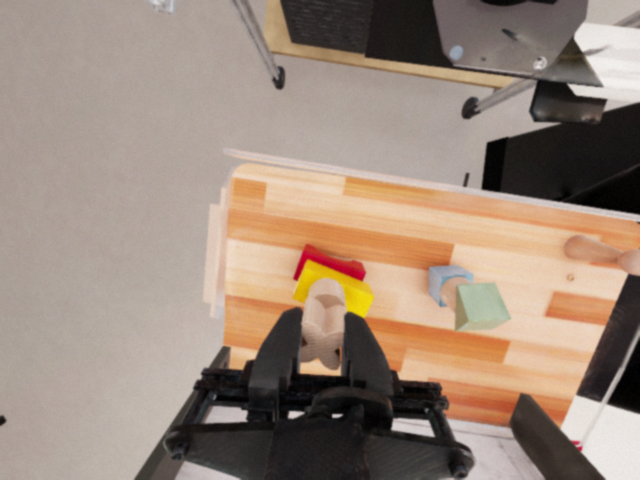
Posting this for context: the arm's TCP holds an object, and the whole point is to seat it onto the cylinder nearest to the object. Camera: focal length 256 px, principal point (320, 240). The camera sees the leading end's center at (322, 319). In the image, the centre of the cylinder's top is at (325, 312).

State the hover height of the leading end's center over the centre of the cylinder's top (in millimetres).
19.8

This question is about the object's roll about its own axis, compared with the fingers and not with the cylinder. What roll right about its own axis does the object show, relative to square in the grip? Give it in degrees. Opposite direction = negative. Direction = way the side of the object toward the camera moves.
10

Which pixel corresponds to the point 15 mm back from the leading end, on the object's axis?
(321, 335)

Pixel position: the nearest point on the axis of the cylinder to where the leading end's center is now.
(325, 328)

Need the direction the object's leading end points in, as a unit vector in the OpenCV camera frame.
[0.03, -0.29, 0.96]

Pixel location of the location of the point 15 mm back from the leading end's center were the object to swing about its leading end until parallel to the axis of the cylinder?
(321, 333)

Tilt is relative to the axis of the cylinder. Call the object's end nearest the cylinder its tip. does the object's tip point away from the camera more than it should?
no

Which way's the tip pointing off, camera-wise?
Toward the camera.

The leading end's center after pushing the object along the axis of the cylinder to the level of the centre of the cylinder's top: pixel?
(322, 304)

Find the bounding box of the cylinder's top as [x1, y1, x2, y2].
[305, 293, 346, 331]

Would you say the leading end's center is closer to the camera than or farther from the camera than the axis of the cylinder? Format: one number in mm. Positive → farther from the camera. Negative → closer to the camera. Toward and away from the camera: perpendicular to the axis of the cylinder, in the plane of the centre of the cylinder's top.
-6.0

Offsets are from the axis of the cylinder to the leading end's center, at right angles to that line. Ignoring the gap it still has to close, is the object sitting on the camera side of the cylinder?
Yes

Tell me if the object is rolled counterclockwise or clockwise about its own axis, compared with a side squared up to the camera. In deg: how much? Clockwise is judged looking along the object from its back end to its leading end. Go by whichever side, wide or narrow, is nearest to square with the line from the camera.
11° clockwise

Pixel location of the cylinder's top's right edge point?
(347, 313)

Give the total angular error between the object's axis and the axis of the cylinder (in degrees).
5
